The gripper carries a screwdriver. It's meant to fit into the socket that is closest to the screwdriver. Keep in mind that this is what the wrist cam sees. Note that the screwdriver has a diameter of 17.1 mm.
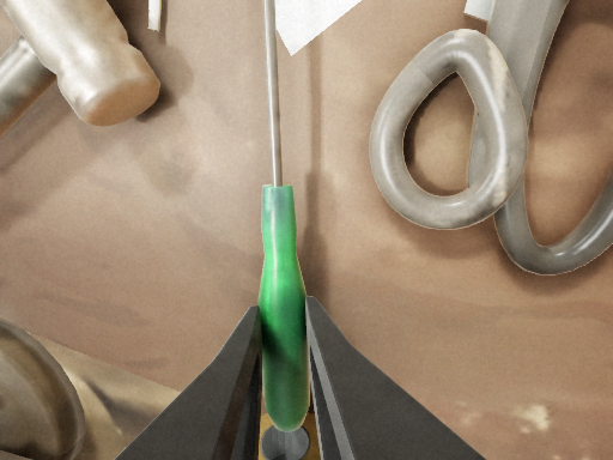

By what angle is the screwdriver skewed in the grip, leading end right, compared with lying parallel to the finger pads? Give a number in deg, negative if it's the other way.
-1
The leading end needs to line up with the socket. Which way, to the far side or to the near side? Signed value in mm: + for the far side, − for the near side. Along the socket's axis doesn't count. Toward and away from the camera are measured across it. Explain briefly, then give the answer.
Leading end at [288, 420], socket at [285, 442]
Gap along the axis ≈ 7.9 mm
Pushed straight in, it lands at [289, 436]
Its miss has a component of 5.5 px to the far side
Scale that way ≈ 2.27 px/mm
Offset = 5.5 / 2.27 = 2.4 mm
Answer: -2.4
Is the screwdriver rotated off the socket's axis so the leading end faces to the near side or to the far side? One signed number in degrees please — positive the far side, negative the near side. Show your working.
Leading end at [288, 420]
50 mm back along its center line: [283, 303]
If it were straight, that would be at [282, 303]
The difference has a component of 0.2 px to the near side
At about 1.44 px/mm, that's 0.2 / 1.44 = 0.1 mm
Its back end leans asin(0.1 / 50) = 0° that way
Answer: 0
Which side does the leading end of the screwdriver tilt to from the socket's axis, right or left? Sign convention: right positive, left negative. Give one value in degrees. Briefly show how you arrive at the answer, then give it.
Leading end at [288, 420]
50 mm back along its center line: [283, 303]
If it were straight, that would be at [282, 303]
The difference has a component of 0.5 px right
At about 2.93 px/mm, that's 0.5 / 2.93 = 0.2 mm
Its back end leans asin(0.2 / 50) = 0° that way
Answer: 0
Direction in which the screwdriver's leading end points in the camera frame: [0.02, 0.96, 0.28]
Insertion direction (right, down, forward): [0.02, 0.96, 0.28]
